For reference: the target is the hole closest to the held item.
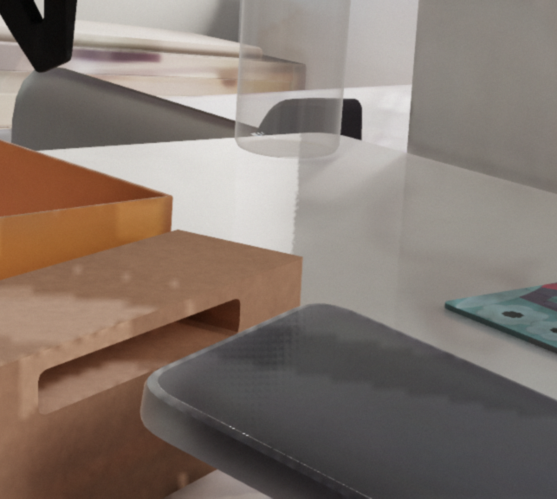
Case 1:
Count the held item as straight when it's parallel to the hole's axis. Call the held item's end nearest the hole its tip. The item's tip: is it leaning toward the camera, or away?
toward

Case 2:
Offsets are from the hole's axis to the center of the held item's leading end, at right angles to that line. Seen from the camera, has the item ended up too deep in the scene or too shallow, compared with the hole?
Too shallow

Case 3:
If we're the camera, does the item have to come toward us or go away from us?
away from us

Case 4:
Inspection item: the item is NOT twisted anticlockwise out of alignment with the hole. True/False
False

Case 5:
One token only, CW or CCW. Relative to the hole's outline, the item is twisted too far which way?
CCW

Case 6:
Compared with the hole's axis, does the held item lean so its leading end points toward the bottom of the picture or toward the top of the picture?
up

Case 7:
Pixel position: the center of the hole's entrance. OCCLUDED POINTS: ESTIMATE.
x=148, y=351

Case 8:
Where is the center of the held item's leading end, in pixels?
x=227, y=350

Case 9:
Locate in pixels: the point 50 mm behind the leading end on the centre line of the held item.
x=393, y=430

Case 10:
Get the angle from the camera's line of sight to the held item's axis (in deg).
61.4°

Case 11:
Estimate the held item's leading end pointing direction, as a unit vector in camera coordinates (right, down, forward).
[-0.81, -0.34, 0.48]

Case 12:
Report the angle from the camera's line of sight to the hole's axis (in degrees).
54.3°

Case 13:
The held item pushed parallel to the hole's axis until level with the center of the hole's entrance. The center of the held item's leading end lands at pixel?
x=148, y=329

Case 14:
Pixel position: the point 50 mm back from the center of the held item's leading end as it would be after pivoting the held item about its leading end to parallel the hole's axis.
x=399, y=397
